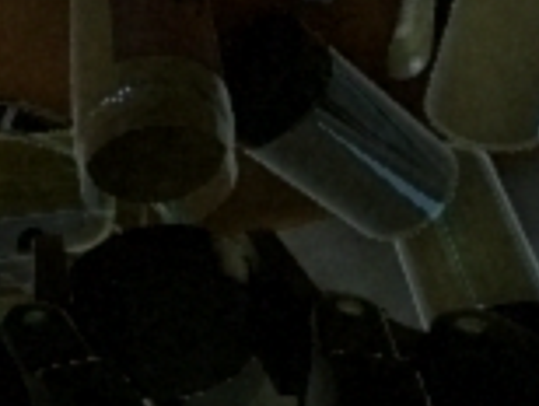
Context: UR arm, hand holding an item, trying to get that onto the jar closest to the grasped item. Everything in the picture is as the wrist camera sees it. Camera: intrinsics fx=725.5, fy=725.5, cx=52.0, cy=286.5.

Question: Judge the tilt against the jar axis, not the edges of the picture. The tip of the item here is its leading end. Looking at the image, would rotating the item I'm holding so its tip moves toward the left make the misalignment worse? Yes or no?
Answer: Yes
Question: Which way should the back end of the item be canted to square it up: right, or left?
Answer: It should be canted left.
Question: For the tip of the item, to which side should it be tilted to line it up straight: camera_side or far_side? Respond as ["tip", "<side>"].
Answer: ["tip", "camera_side"]
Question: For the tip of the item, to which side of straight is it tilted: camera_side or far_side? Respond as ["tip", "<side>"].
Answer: ["tip", "far_side"]
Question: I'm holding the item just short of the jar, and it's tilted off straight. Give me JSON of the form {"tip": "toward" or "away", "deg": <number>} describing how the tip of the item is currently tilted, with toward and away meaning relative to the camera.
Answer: {"tip": "away", "deg": 9.7}
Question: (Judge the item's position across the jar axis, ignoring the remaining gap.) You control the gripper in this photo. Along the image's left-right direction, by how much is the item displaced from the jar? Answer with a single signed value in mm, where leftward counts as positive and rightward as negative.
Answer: +3 mm
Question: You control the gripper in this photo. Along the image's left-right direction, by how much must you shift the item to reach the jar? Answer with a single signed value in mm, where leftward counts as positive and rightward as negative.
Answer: -3 mm
